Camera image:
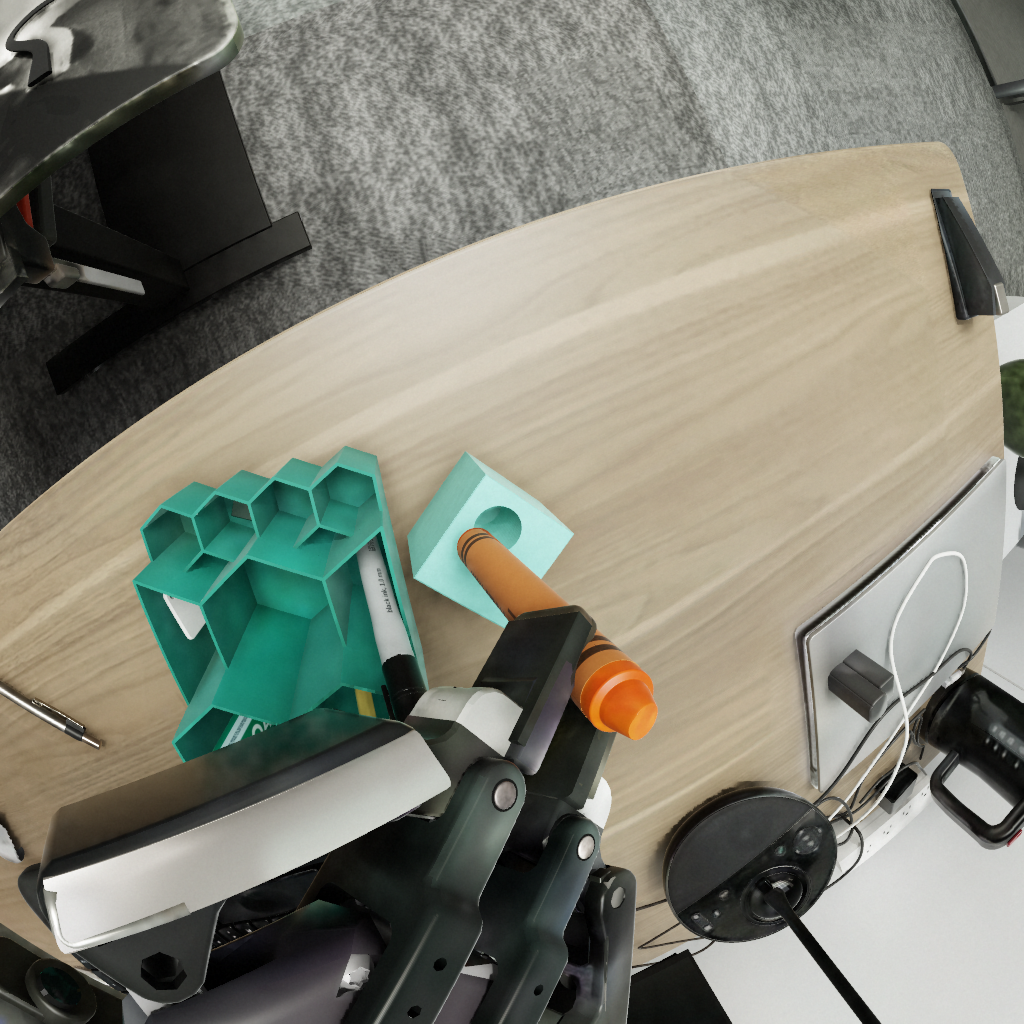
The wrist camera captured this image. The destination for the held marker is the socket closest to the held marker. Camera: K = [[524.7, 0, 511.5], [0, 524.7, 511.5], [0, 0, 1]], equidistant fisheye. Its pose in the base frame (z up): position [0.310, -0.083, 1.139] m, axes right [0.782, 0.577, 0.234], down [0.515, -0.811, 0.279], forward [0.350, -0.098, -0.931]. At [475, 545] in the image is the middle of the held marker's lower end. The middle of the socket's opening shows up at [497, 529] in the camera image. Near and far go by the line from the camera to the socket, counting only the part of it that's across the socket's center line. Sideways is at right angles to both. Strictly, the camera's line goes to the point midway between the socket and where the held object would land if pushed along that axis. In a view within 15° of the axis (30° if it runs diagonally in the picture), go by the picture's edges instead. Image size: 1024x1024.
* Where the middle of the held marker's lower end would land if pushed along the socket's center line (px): [472, 539]
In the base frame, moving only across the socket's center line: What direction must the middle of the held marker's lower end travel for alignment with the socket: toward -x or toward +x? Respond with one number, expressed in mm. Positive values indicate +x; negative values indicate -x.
6.4
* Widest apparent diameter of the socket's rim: 49 px
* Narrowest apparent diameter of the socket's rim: 45 px
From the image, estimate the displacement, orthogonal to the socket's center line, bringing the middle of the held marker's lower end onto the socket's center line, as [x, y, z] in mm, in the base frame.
[6.4, 8.5, 0.0]
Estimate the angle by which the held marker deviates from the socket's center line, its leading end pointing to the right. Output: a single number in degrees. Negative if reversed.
-6.2
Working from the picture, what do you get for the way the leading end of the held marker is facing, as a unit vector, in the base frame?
[-0.05, -0.10, -0.99]
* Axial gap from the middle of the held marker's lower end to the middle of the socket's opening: 7.6 mm
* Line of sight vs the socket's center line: 22.0°
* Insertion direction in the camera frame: [-0.23, -0.28, 0.93]
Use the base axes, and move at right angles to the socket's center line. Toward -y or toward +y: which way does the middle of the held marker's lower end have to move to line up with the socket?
+y
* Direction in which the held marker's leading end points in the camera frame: [-0.32, -0.22, 0.92]
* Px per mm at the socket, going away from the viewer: 2.4
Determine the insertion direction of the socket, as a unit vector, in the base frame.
[0.00, 0.00, -1.00]
